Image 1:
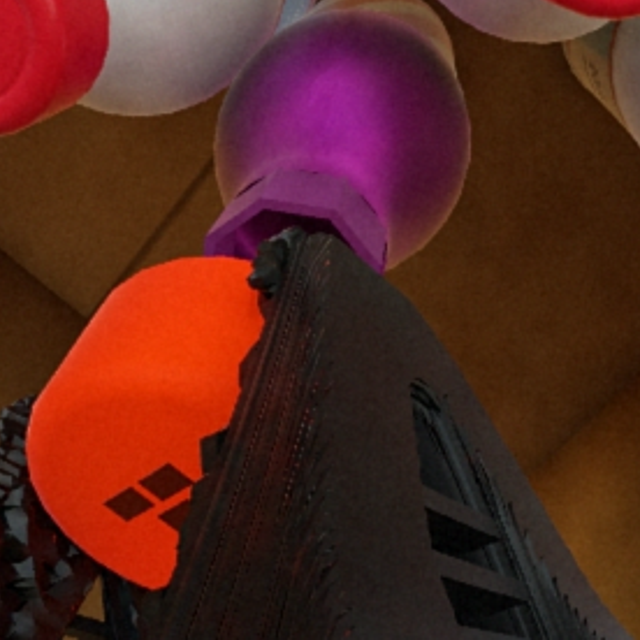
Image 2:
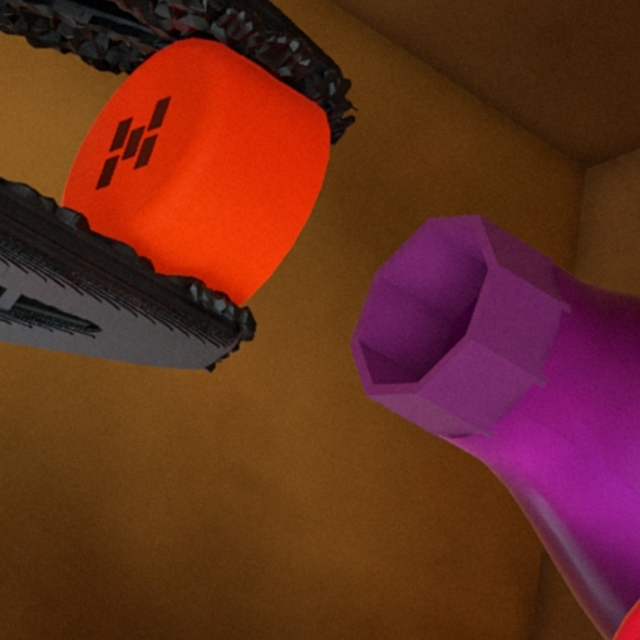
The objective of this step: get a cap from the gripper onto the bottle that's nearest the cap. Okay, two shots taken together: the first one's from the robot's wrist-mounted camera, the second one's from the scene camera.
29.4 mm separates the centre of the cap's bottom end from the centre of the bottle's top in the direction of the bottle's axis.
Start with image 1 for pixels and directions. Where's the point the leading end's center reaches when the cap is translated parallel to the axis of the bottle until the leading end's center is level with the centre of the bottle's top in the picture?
(291, 262)
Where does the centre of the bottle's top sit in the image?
(287, 284)
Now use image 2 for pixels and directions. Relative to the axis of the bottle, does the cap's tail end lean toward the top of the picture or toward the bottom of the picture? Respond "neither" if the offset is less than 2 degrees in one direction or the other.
neither
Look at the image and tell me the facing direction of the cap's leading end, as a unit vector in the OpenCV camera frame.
[0.74, 0.48, 0.48]
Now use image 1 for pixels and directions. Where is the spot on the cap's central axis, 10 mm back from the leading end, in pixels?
(205, 465)
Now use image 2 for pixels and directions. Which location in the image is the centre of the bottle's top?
(422, 304)
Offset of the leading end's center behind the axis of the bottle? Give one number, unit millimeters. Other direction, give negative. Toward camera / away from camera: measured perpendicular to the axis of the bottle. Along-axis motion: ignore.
-3
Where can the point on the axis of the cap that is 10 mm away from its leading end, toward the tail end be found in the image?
(174, 169)
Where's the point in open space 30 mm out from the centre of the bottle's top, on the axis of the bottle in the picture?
(233, 192)
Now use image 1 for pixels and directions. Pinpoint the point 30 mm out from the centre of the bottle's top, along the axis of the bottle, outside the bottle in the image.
(229, 422)
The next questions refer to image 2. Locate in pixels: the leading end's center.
(242, 212)
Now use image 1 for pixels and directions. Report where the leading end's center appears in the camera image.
(234, 392)
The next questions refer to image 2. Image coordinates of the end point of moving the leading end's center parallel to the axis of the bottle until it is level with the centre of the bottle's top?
(428, 322)
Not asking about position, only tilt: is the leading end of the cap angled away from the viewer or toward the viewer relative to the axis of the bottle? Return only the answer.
Toward
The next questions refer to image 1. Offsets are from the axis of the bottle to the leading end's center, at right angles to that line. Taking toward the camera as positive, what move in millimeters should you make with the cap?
-3 mm
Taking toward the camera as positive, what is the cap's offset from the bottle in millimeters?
3 mm
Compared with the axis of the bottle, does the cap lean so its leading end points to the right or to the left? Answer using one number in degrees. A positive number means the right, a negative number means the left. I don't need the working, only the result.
-2
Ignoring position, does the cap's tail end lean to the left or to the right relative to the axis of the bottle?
Right
